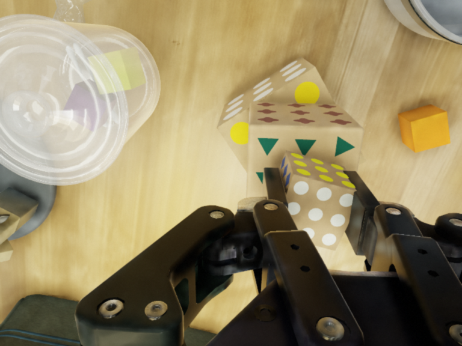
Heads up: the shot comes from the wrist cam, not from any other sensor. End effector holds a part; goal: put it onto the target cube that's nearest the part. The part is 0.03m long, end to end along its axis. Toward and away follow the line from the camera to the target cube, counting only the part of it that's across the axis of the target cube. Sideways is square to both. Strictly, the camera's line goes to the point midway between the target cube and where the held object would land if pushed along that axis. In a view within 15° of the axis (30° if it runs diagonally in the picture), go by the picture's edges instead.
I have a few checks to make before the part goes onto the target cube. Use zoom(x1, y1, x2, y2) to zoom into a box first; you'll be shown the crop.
zoom(200, 80, 420, 300)
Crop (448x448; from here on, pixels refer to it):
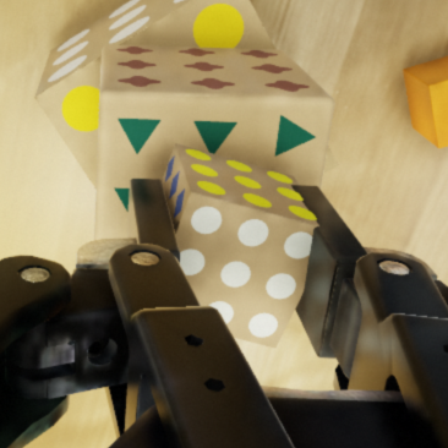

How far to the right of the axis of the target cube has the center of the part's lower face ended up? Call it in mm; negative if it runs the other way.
0.5

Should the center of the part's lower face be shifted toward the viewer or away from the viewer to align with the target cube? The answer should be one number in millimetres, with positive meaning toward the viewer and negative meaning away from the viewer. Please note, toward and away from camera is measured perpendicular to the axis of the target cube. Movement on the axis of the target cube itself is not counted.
2.5

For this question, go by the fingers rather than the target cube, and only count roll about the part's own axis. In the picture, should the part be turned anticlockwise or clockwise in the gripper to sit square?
anticlockwise

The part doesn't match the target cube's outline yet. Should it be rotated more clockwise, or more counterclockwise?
It should be rotated more counterclockwise.

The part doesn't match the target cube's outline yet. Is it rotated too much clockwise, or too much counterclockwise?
It's rotated too much clockwise.

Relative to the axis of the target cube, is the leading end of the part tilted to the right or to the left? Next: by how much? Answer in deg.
Left, 1°

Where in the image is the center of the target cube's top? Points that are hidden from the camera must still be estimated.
(207, 202)

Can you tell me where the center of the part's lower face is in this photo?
(212, 214)

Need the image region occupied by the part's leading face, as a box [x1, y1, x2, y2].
[135, 142, 294, 280]

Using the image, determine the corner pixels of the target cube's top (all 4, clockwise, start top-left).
(101, 91), (337, 99), (302, 302), (93, 293)

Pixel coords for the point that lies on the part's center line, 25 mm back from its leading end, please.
(231, 263)

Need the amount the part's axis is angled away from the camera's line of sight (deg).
26°

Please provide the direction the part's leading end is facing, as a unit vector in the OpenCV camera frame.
[0.04, -0.38, 0.92]

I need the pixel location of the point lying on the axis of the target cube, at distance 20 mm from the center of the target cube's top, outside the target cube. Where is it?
(218, 239)

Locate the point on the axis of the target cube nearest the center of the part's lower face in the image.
(208, 205)

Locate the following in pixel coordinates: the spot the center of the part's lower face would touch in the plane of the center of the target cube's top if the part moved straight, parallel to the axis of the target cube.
(211, 210)
